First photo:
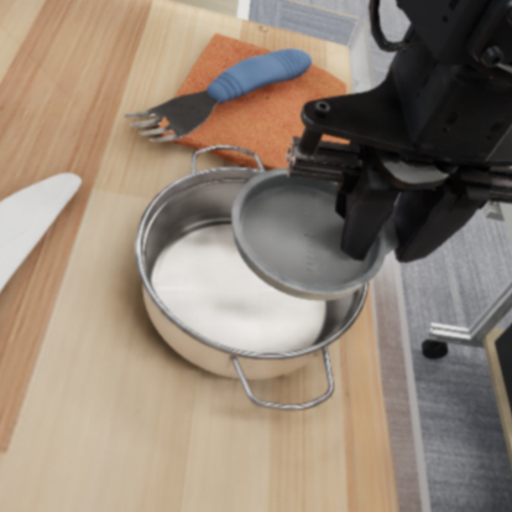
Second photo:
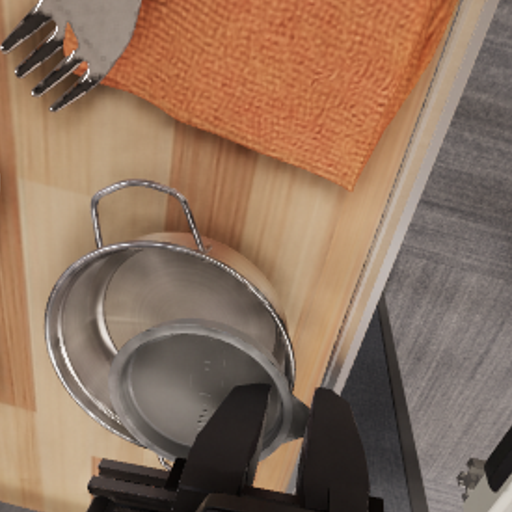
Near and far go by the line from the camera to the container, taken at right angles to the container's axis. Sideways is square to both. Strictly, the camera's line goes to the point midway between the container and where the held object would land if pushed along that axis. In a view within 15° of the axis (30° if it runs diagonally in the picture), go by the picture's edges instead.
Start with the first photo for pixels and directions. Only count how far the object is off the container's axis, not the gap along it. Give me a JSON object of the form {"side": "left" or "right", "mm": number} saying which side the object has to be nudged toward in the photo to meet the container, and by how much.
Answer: {"side": "left", "mm": 16.3}
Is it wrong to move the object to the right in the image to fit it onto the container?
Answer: Yes
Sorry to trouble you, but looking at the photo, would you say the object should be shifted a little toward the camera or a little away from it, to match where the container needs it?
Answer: toward
